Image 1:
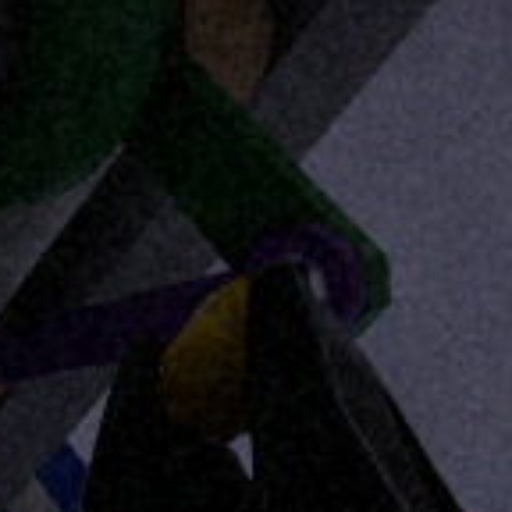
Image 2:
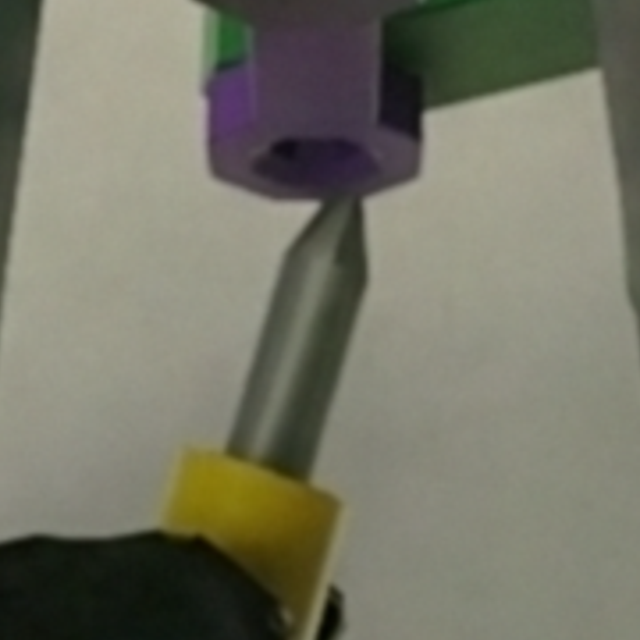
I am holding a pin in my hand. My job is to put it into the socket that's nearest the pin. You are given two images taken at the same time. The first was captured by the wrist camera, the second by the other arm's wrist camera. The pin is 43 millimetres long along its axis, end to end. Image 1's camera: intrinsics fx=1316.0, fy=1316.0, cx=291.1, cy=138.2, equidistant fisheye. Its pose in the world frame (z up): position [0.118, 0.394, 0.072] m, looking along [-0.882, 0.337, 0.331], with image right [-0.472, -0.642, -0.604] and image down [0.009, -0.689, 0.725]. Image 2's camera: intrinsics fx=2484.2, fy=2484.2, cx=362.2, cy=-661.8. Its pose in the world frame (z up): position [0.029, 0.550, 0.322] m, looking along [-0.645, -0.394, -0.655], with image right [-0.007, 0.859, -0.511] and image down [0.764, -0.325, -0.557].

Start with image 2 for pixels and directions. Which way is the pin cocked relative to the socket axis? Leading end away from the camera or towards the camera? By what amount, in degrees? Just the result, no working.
towards, 12.5 deg
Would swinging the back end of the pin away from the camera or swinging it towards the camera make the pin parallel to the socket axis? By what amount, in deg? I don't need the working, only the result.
towards, 12.5 deg
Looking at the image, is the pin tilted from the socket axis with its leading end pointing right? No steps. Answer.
yes
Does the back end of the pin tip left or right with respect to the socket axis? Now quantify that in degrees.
left, 17.5 deg
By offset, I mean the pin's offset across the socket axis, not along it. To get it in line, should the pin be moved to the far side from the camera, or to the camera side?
To the camera side, 1 mm.
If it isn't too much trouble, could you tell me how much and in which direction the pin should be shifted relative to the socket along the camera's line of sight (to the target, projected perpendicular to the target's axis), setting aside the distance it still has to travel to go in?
1 mm toward the camera
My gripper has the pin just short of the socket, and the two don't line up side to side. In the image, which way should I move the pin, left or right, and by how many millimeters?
Left, 3 mm
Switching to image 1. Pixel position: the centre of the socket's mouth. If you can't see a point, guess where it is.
(293,289)
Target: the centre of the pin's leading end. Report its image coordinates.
(289,270)
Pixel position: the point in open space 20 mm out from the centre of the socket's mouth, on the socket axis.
(222,302)
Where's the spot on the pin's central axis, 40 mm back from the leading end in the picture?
(219,379)
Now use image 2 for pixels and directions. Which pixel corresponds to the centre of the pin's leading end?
(348,193)
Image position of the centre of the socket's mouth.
(314,161)
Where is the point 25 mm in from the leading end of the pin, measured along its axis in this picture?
(254,513)
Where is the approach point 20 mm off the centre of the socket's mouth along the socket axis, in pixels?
(314,413)
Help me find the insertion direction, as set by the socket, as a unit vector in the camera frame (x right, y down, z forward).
[-0.01, -0.76, 0.65]
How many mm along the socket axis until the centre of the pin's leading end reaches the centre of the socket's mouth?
2 mm
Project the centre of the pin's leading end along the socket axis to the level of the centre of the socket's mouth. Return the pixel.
(348,167)
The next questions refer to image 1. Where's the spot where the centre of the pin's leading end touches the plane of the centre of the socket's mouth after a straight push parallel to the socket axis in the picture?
(296,269)
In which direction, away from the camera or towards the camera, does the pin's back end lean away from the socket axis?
towards
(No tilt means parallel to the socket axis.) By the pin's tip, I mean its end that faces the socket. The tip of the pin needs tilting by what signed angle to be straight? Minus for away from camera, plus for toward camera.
+13.5°
